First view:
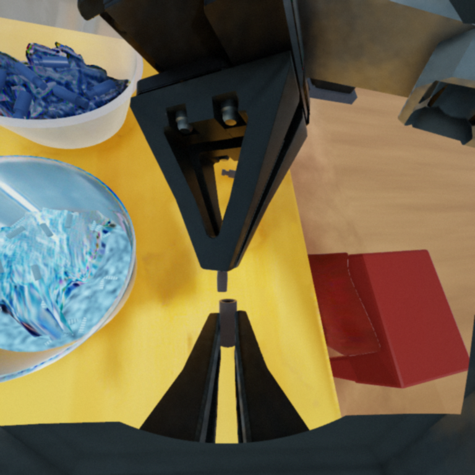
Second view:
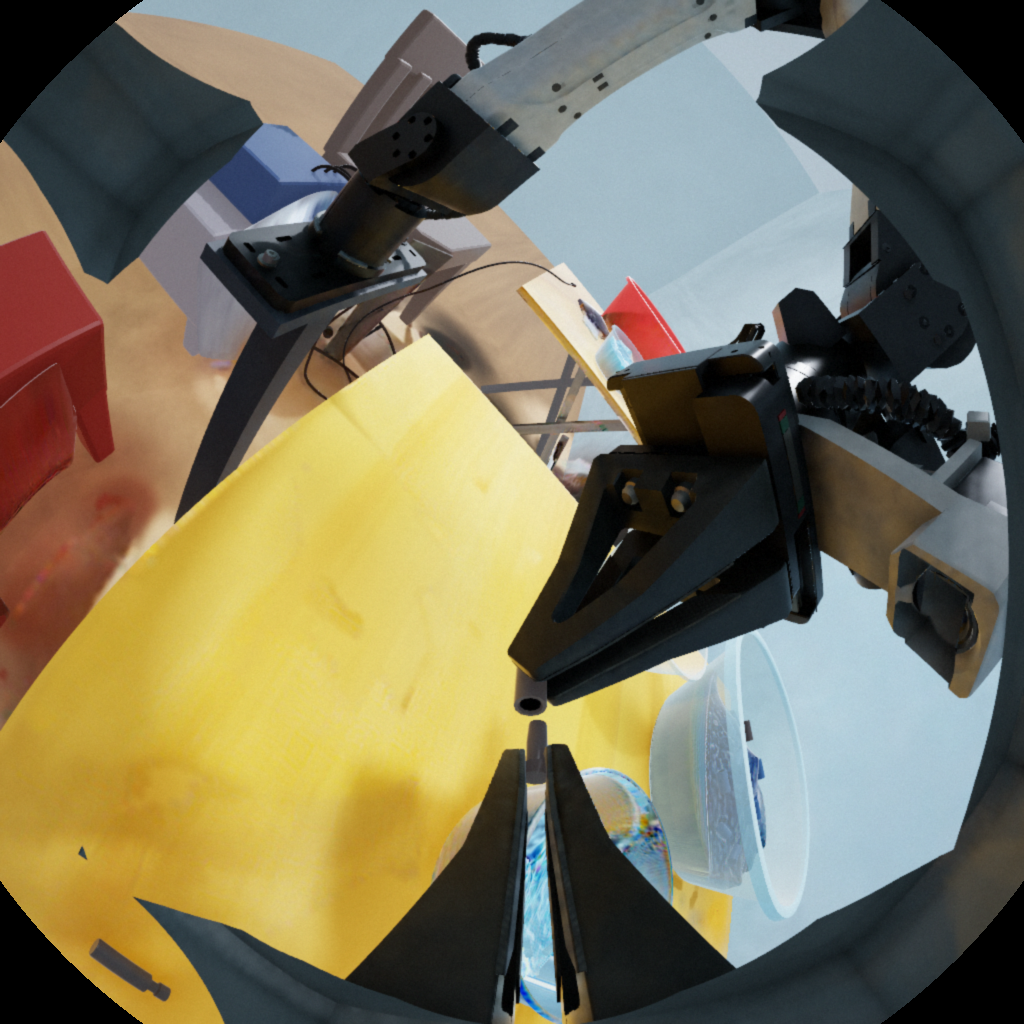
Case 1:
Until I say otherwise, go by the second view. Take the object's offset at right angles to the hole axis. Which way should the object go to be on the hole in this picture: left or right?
left

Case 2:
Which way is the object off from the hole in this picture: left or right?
right

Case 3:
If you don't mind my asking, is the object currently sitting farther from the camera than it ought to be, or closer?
farther
